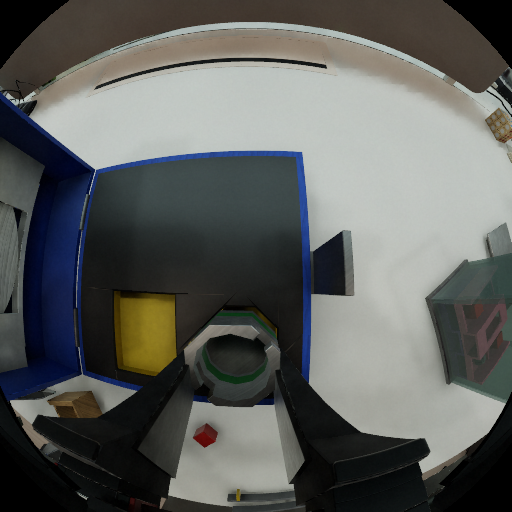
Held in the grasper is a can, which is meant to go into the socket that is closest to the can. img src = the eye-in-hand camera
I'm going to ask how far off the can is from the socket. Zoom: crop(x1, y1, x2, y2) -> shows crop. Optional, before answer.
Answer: crop(180, 270, 320, 410)
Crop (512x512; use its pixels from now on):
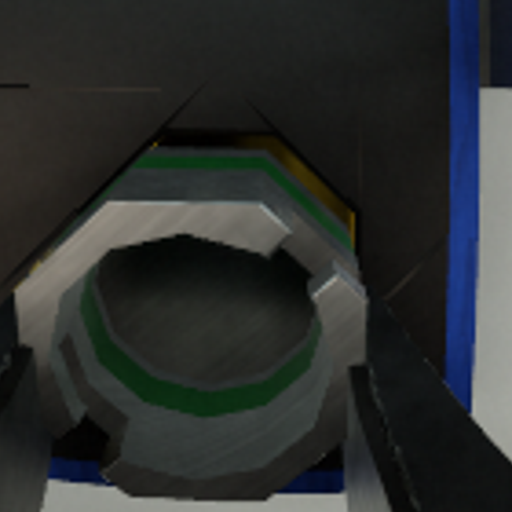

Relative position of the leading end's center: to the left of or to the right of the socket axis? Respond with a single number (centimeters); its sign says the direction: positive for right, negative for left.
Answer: -0.07

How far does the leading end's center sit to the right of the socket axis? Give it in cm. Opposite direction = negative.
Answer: -0.07

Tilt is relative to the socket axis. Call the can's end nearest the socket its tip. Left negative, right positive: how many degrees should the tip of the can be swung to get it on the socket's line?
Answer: 2°

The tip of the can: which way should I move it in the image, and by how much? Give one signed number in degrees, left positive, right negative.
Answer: -2°

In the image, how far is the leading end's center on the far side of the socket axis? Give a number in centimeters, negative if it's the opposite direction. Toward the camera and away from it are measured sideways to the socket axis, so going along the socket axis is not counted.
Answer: 0.00

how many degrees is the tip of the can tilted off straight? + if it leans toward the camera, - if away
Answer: +6°

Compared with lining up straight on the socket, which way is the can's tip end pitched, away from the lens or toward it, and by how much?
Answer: Toward the lens, 6°

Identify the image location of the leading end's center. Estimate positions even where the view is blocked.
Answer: [209, 278]

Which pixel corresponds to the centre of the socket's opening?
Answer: [217, 270]

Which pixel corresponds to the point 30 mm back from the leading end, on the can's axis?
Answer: [188, 366]

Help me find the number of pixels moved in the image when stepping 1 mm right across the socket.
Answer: 6.3

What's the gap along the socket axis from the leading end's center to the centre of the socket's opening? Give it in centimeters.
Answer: 0.60 cm

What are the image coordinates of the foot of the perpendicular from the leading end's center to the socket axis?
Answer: [213, 279]

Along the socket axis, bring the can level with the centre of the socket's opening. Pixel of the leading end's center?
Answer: [213, 268]

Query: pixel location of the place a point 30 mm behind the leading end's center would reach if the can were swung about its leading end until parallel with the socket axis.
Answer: [187, 341]
